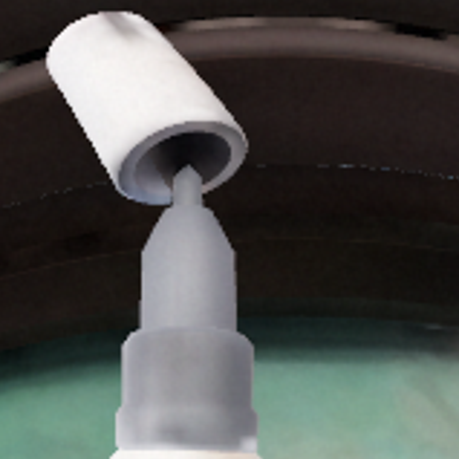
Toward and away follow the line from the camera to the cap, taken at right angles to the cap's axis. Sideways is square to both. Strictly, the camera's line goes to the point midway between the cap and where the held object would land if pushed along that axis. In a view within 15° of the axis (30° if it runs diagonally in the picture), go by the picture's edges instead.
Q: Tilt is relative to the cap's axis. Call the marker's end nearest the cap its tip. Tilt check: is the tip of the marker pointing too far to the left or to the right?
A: right
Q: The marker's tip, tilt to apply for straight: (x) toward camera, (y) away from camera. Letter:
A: y
